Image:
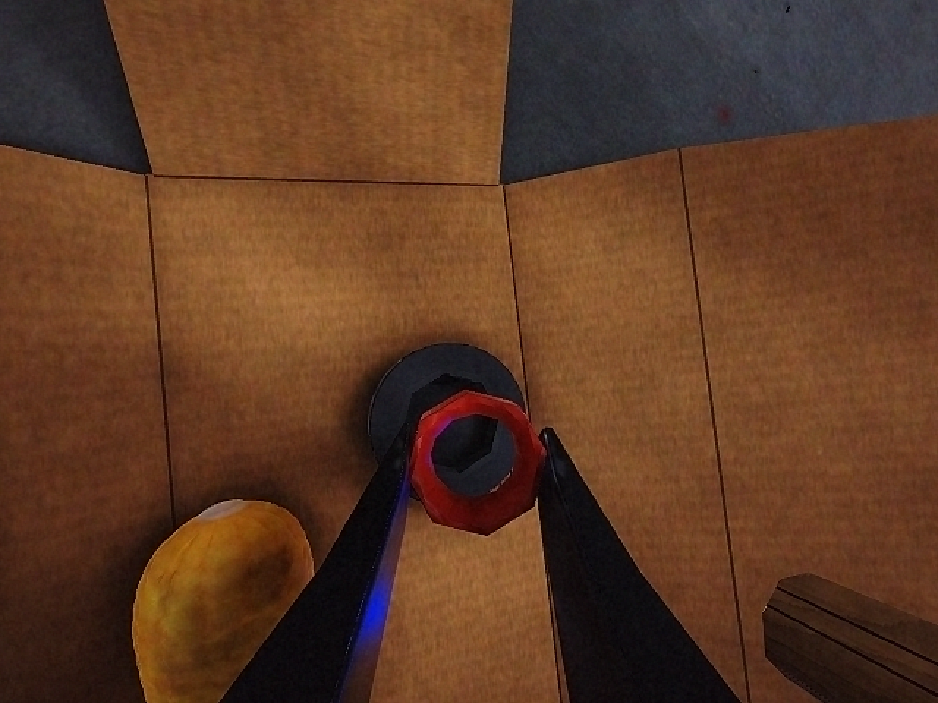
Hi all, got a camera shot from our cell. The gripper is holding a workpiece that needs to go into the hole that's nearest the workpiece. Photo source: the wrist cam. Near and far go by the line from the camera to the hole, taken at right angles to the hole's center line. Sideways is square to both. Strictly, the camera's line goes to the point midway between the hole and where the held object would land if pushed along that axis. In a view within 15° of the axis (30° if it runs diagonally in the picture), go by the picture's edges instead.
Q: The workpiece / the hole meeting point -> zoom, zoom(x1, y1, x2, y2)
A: zoom(360, 320, 580, 540)
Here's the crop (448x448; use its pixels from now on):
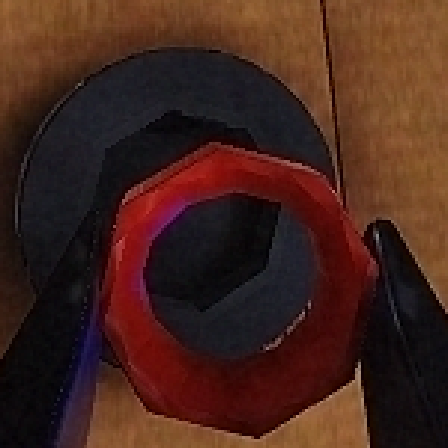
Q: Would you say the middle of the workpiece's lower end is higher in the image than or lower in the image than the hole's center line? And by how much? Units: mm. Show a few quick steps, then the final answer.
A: Leading end at [229, 266], hole at [187, 210]
Gap along the axis ≈ 31.5 mm
Pushed straight in, it lands at [177, 234]
Its miss has a component of 26.2 px toward the bottom of the picture
Scale that way ≈ 5.82 px/mm
Offset = 26.2 / 5.82 = 4.5 mm
=> 4.5 mm lower
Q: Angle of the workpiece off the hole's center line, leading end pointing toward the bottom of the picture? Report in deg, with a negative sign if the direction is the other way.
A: -8
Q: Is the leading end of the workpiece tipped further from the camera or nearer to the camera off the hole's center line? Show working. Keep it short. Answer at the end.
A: Leading end at [229, 266]
10 mm back along its center line: [234, 283]
If it were straight, that would be at [252, 281]
The difference has a component of 13.8 px nearer to the camera
At about 7.6 px/mm, that's 13.8 / 7.6 = 1.8 mm
Its tail end leans asin(1.8 / 10) = 10° that way, so its leading end points further from the camera
=> further
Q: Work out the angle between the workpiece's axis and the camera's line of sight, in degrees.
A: 12
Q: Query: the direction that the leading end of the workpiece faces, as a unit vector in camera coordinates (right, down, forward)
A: [-0.06, 0.04, 1.00]
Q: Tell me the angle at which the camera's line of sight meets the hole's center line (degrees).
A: 15
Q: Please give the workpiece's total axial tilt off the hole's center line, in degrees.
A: 13
